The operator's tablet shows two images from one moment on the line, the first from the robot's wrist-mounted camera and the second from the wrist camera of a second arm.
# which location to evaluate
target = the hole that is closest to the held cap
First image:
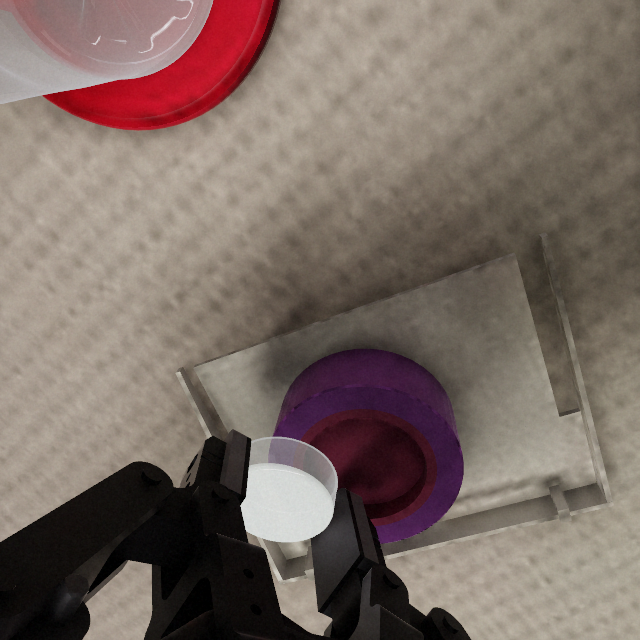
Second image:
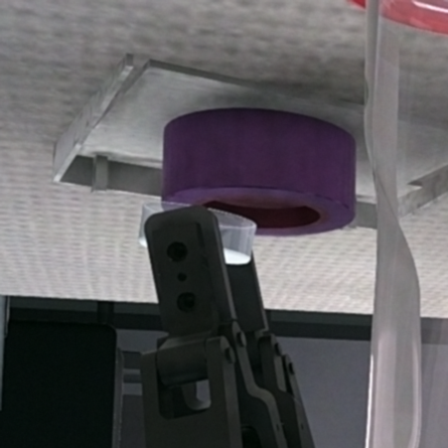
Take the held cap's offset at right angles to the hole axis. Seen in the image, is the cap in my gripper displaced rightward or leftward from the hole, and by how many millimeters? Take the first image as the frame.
Leftward, 27 mm
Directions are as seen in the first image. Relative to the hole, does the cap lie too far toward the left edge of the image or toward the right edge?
It lies too far toward the left edge.
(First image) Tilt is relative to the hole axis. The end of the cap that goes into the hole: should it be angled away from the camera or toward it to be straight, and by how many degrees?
Away from the camera, 9°
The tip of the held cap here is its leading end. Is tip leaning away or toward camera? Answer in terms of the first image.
toward
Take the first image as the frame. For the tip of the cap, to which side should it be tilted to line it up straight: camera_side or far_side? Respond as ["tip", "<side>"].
["tip", "far_side"]
